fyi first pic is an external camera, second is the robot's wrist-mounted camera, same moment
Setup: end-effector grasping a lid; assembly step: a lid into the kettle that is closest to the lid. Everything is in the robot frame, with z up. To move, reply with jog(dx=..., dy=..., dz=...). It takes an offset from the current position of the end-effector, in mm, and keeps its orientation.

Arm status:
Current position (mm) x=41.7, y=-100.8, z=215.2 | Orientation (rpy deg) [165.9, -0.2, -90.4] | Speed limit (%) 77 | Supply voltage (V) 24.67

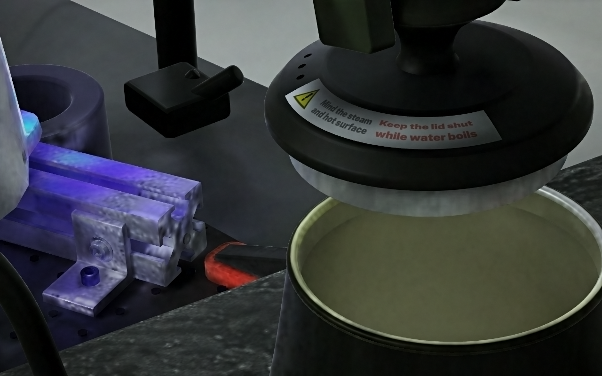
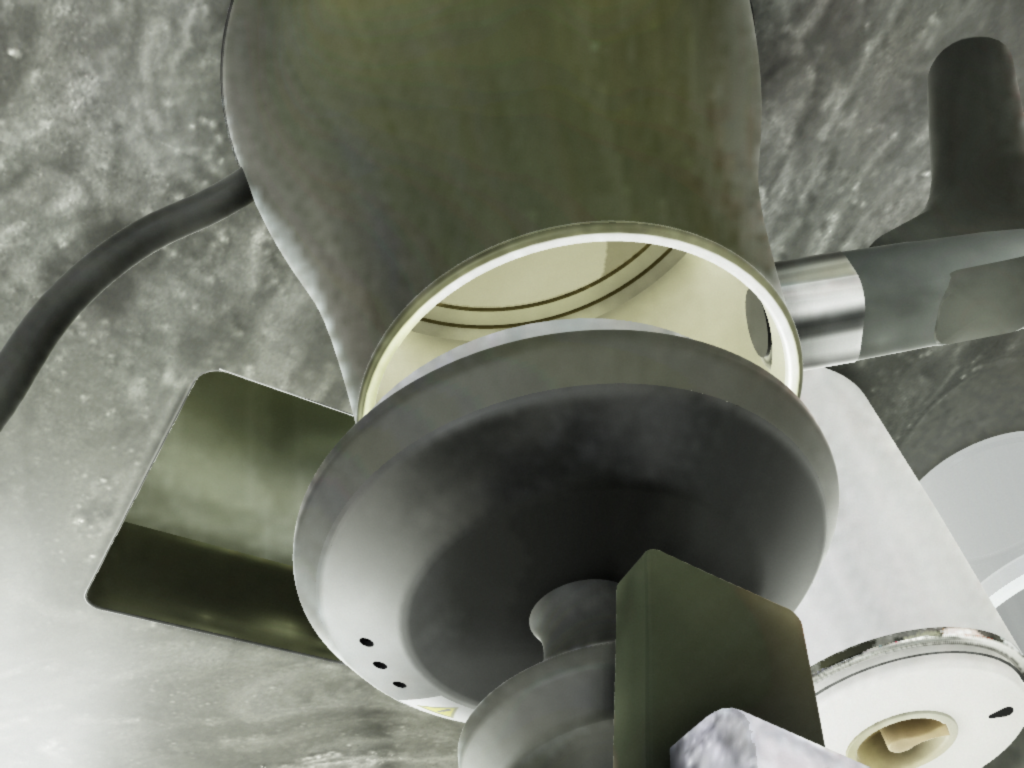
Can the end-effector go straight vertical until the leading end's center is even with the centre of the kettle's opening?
jog(dx=0.0, dy=0.0, dz=-24.2)
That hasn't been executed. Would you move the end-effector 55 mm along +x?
jog(dx=55.0, dy=0.0, dz=0.0)
